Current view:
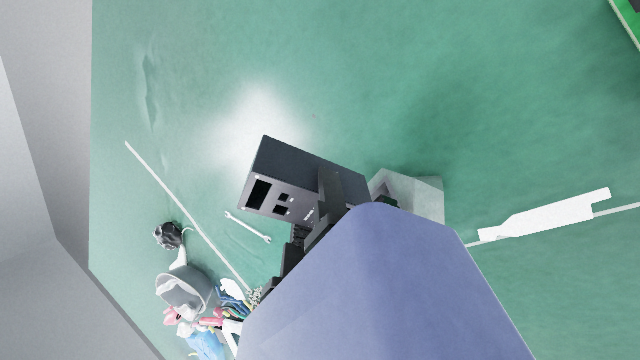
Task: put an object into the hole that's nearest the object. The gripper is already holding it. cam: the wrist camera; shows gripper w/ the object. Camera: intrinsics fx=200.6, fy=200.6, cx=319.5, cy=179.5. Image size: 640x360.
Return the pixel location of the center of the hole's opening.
(377, 212)
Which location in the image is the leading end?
(356, 206)
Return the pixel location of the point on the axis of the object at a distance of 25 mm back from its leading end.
(333, 198)
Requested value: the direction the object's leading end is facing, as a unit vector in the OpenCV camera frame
[0.88, 0.32, 0.35]
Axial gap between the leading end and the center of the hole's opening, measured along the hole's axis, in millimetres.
24.7 mm
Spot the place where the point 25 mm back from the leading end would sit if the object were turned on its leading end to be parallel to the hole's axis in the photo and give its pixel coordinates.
(333, 198)
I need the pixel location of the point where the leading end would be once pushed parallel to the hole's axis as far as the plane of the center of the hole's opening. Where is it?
(378, 213)
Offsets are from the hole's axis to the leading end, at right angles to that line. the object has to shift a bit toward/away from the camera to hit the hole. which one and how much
away, 2.4 mm
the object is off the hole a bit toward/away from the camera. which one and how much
toward, 2.4 mm
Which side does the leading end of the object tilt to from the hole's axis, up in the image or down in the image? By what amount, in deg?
0.3° up
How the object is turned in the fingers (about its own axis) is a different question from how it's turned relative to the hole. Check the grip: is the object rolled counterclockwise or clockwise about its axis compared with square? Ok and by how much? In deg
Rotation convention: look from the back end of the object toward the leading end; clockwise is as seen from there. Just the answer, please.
0.5° clockwise
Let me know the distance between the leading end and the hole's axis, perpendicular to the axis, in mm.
2.6
